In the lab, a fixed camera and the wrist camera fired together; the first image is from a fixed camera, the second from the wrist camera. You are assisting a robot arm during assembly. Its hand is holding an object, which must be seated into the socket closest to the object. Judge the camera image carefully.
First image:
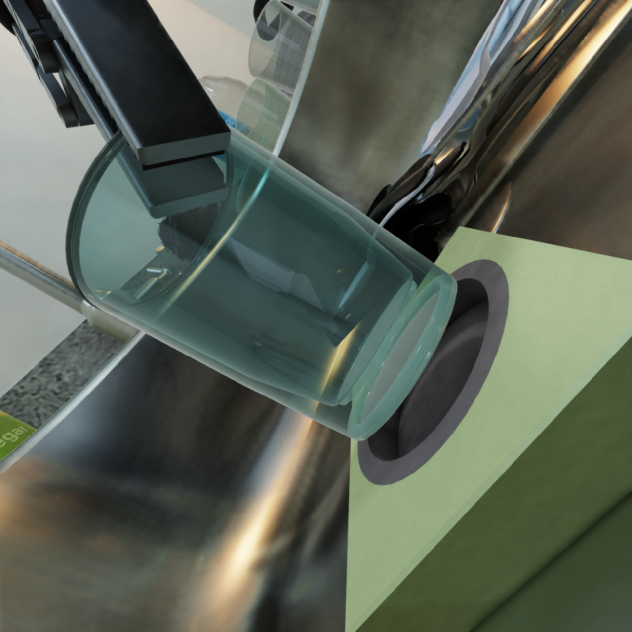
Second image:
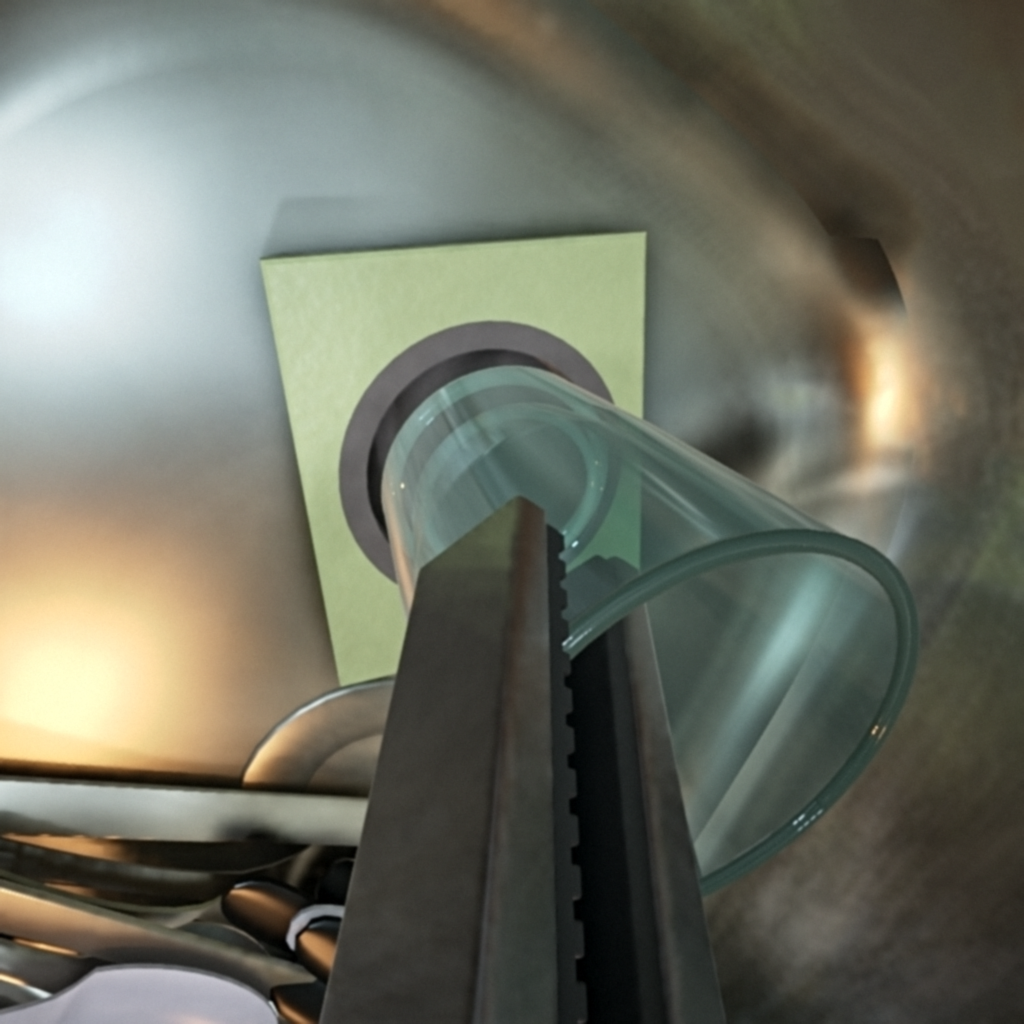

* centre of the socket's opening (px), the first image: x=418, y=364
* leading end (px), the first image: x=404, y=359
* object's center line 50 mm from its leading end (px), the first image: x=270, y=279
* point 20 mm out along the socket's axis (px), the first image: x=362, y=334
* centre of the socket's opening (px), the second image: x=489, y=472
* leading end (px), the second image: x=497, y=477
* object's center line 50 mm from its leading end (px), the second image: x=582, y=591
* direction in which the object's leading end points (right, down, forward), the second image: [-0.34, -0.47, 0.81]
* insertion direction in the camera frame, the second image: [-0.33, -0.35, 0.88]
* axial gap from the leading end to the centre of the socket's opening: 0.5 cm
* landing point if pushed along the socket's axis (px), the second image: x=491, y=472
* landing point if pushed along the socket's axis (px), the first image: x=417, y=366

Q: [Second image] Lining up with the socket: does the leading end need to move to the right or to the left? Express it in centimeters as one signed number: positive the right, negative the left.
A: -0.1

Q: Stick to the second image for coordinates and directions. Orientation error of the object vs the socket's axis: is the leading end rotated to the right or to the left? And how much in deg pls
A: left, 1°

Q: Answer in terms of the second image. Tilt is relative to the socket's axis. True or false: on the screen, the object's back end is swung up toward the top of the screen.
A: False

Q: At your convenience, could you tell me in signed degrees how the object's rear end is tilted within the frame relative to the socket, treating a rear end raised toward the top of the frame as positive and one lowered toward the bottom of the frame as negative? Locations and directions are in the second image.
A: -8°

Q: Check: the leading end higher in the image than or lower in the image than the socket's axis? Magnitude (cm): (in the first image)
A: lower, 0.1 cm

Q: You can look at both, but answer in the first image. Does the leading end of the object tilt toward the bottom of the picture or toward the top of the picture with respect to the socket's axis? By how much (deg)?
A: down, 2°
